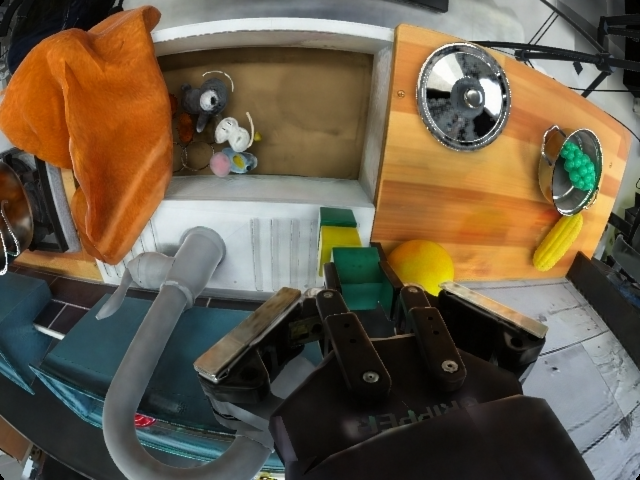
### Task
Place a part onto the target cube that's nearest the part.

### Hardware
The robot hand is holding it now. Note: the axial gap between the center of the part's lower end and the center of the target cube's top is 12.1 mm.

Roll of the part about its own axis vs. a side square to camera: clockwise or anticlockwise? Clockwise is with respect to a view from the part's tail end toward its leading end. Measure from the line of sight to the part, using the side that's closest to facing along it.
Clockwise
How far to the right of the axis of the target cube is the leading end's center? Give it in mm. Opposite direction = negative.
8
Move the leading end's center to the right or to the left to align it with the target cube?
Left
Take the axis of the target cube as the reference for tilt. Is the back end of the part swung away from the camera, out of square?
Yes
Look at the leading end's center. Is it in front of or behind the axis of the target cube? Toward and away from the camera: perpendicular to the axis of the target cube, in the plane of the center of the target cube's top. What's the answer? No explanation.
In front
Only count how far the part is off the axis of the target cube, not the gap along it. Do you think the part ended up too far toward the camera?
Yes
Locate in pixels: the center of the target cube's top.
[340, 262]
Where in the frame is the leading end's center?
[351, 261]
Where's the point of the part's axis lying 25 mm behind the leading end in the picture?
[356, 292]
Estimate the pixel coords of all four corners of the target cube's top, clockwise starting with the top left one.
[322, 244], [362, 246], [356, 279], [318, 277]
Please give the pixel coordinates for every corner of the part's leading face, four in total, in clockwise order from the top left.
[332, 246], [376, 246], [368, 275], [328, 275]
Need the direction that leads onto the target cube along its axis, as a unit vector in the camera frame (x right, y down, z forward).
[-0.03, -0.50, 0.87]
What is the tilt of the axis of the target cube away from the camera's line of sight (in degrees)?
35 deg
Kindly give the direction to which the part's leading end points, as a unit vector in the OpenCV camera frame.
[-0.05, -0.69, 0.72]
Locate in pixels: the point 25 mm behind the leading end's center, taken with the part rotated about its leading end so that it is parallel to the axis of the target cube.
[356, 285]
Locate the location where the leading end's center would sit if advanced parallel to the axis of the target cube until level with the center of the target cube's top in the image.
[349, 252]
